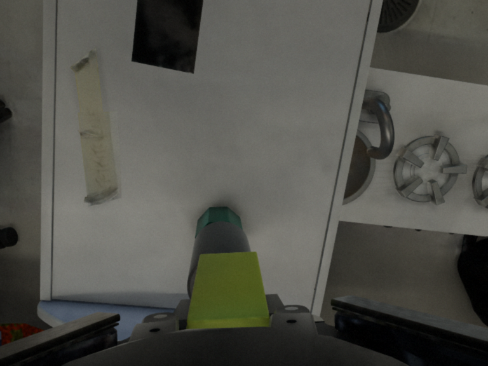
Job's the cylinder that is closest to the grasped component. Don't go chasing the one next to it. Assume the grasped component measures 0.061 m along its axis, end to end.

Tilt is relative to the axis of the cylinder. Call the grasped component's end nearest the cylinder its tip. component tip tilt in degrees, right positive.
2
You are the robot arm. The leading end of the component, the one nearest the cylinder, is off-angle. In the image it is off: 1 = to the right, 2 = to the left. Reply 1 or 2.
1
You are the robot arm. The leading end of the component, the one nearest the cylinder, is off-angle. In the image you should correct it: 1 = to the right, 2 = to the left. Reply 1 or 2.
2
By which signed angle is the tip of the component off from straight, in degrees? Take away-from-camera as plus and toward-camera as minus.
+2°
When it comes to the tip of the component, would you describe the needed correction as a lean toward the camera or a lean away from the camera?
Toward
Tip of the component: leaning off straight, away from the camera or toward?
Away
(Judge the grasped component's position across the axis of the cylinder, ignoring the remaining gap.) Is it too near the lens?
Yes
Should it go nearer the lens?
No
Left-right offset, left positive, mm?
-4.1 mm
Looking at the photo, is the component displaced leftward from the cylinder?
No
